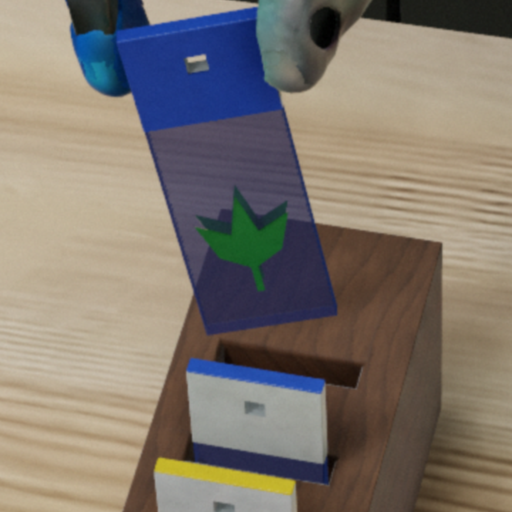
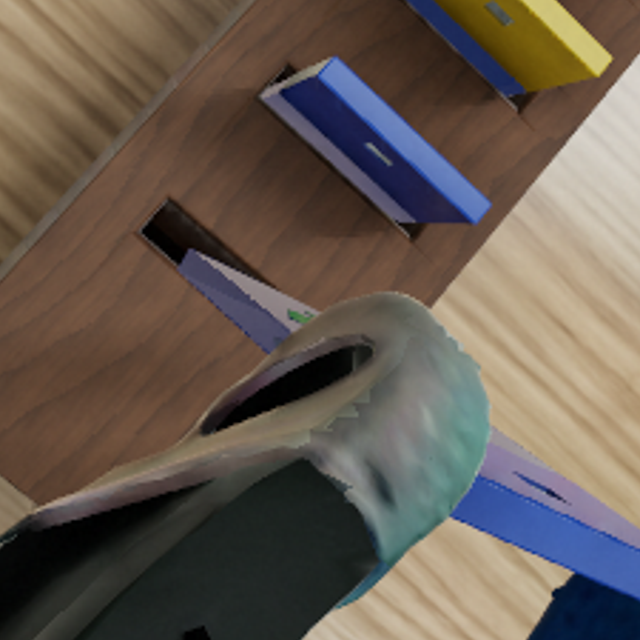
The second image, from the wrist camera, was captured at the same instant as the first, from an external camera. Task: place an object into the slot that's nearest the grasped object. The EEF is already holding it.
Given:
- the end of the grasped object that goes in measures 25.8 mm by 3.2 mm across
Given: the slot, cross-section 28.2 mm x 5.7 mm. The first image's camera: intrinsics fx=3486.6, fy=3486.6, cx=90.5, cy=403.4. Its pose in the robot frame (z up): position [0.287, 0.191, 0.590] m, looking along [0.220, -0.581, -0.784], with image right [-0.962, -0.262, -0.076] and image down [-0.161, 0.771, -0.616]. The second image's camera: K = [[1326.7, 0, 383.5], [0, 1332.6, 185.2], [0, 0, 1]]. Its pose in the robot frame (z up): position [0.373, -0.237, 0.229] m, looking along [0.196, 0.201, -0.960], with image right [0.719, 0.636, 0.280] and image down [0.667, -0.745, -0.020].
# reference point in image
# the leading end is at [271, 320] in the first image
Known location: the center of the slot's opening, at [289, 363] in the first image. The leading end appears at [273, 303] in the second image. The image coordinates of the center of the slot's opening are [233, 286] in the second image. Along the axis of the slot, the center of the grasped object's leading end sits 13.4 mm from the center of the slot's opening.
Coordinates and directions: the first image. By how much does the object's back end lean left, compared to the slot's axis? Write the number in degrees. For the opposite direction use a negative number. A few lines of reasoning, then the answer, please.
Leading end at [271, 320]
50 mm back along its center line: [217, 130]
If it were straight, that would be at [262, 146]
The difference has a component of 44.1 px left
At about 5.47 px/mm, that's 44.1 / 5.47 = 8.1 mm
Its back end leans asin(8.1 / 50) = 9° that way, so its leading end points right
=> 9

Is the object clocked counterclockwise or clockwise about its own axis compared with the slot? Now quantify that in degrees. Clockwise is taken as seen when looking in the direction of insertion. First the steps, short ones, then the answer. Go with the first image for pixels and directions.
Across its leading end, its midline runs from [206, 330] to [337, 310]
Matched to the slot, that would run from [209, 318] to [335, 322]
So it's rolled about 15° counterclockwise
=> counterclockwise, 15 degrees

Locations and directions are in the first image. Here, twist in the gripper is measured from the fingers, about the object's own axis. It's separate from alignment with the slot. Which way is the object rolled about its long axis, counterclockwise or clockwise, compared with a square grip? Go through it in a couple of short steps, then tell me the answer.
Across its leading end, its midline runs from [206, 330] to [337, 310]
Square in the fingers, that would run from [209, 318] to [335, 322]
So it's rolled about 15° counterclockwise
=> counterclockwise

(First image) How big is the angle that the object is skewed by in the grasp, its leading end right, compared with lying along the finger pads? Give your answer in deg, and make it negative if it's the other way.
1

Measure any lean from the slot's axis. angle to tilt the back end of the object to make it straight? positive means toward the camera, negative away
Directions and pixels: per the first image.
+6°

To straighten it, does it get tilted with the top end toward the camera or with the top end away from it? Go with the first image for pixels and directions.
Top toward

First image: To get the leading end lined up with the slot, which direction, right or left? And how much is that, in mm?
right, 2.9 mm

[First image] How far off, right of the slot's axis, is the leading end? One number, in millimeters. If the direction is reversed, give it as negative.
-2.9

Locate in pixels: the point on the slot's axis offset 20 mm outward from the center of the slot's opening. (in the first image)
[285, 298]

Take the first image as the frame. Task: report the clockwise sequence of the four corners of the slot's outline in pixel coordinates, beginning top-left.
[221, 339], [364, 362], [357, 388], [214, 364]

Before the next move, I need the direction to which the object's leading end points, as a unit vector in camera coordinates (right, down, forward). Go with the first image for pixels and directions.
[0.24, 0.68, 0.69]

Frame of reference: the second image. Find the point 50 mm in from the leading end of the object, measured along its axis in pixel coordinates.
[437, 433]

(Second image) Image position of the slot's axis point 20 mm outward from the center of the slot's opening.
[262, 295]

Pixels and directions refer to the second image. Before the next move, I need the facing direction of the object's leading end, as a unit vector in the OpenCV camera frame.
[-0.37, -0.15, 0.92]

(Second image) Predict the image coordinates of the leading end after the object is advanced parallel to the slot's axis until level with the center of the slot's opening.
[253, 296]

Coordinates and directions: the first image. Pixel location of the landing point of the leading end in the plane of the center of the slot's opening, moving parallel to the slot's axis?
[274, 363]

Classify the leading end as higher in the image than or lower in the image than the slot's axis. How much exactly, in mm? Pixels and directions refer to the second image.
lower, 1.4 mm
